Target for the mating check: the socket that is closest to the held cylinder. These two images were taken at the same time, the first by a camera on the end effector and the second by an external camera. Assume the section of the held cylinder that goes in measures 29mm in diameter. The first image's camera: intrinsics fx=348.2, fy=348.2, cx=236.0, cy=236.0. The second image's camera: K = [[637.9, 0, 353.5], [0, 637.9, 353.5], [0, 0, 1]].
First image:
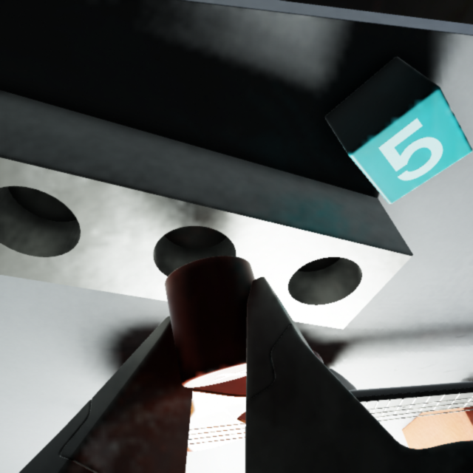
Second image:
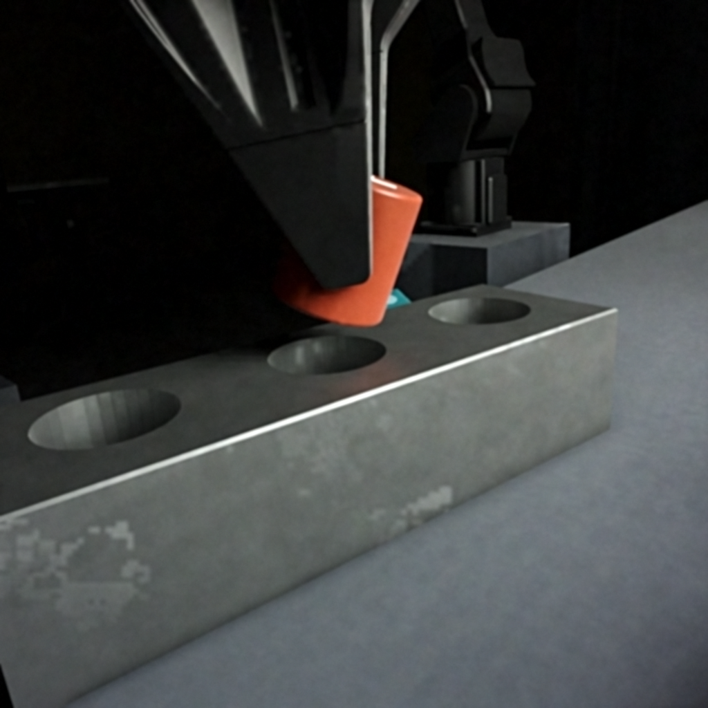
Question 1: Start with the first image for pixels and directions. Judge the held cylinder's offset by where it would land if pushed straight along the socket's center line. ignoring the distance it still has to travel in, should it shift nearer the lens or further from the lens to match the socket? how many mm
further from the lens, 3.0 mm
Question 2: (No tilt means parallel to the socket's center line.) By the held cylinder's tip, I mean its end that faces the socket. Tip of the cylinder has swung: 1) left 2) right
1
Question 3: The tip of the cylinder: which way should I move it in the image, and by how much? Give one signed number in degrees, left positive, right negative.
-11.7°
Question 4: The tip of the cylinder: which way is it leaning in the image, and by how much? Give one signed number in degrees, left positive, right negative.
11.7°
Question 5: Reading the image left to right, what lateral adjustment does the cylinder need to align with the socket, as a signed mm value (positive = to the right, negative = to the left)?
-4.6 mm
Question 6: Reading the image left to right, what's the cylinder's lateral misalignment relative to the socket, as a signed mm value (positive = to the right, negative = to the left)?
+4.6 mm
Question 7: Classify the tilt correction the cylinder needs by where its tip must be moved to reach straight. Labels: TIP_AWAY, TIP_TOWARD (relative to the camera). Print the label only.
TIP_AWAY
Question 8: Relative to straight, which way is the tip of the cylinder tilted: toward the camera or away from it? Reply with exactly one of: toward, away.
toward
